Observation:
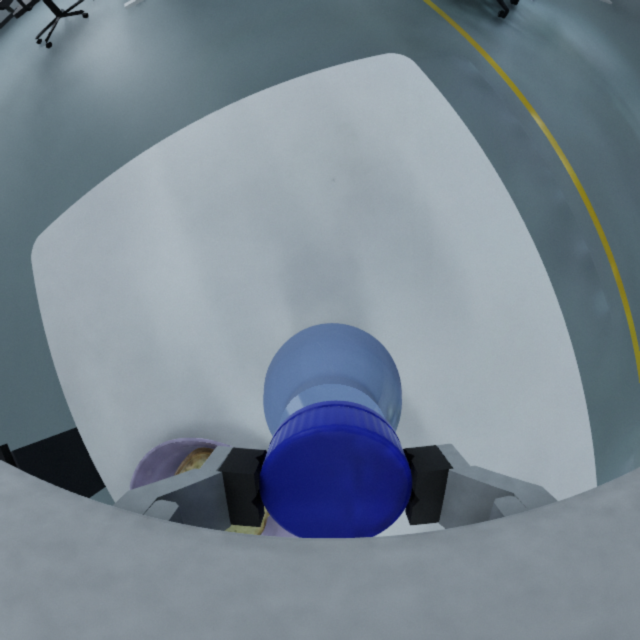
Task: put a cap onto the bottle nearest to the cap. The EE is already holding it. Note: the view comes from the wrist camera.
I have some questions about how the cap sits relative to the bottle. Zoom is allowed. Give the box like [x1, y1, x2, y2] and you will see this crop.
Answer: [240, 350, 500, 610]
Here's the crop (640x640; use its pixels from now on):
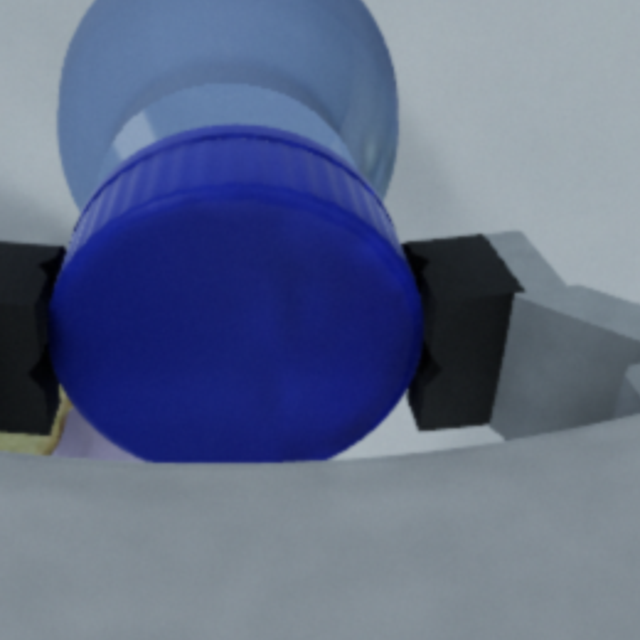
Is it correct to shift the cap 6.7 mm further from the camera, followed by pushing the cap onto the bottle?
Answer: No. That move goes the wrong way. Swing the cap's tail end 5.4° nearer to the camera, pivoting on its leading end. Move the cap 6.7 mm nearer to the camera. Then slide it straight on.
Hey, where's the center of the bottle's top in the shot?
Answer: (231, 212)
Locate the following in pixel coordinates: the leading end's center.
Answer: (233, 274)
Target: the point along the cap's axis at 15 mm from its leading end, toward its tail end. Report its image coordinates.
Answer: (234, 340)
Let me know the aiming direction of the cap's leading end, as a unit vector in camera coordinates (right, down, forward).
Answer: [0.04, -0.06, 1.00]
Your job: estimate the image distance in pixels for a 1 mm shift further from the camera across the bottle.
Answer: 7.3
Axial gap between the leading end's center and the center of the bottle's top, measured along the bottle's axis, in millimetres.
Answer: 4.5 mm
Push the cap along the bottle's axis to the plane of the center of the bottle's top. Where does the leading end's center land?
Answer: (233, 260)
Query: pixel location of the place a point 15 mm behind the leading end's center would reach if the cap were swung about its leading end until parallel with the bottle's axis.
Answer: (236, 329)
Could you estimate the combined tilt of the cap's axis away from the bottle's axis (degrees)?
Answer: 5.4°
